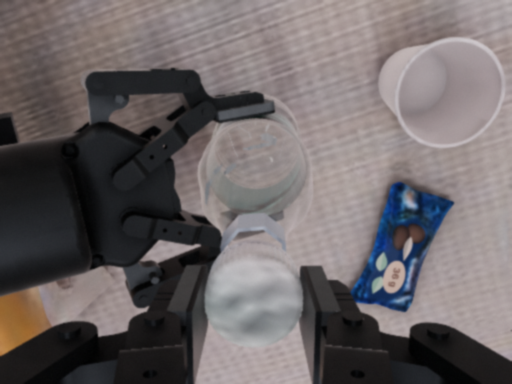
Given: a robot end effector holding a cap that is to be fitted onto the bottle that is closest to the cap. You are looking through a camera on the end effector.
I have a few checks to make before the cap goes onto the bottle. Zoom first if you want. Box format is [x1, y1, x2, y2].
[130, 180, 310, 360]
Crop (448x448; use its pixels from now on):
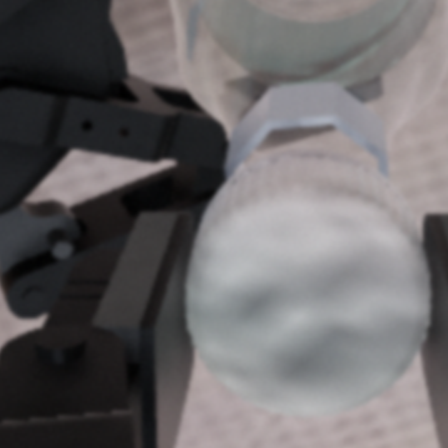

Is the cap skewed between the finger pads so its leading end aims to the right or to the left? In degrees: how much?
Right, 0.1 degrees

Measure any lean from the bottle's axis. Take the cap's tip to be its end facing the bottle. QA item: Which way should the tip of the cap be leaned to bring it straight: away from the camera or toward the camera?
The tip should be leaned 8.3° toward the camera.

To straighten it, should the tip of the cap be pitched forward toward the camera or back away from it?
The tip should be pitched forward toward the camera.

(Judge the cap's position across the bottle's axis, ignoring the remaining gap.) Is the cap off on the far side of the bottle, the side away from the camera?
Yes

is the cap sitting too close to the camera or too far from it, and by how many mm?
too far from the camera, 2 mm

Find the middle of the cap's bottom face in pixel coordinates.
(308, 256)

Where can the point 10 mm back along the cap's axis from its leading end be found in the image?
(308, 285)

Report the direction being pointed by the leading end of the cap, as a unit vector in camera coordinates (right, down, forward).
[0.00, -0.19, 0.98]

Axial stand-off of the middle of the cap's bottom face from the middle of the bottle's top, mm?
15 mm

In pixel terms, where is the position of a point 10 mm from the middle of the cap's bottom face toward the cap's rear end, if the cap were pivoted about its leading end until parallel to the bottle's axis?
(307, 295)

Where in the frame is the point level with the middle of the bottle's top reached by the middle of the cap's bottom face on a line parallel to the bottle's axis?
(309, 204)
